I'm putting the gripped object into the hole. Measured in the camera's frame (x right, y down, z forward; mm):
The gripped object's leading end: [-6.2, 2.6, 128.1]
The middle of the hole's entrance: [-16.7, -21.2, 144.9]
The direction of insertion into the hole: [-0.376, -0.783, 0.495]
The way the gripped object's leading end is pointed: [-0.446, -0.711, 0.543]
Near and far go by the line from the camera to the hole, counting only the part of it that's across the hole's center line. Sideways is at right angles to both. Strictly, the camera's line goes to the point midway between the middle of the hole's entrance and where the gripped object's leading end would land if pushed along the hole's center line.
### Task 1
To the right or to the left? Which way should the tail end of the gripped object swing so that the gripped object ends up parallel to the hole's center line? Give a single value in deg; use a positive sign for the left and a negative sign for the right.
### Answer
+5

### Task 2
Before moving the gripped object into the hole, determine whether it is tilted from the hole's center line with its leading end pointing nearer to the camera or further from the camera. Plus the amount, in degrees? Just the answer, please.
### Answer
further, 4 deg

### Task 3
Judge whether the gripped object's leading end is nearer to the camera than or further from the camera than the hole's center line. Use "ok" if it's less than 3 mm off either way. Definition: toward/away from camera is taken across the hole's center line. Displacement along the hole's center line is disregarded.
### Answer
ok

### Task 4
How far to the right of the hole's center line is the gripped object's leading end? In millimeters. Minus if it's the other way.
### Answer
-0.9
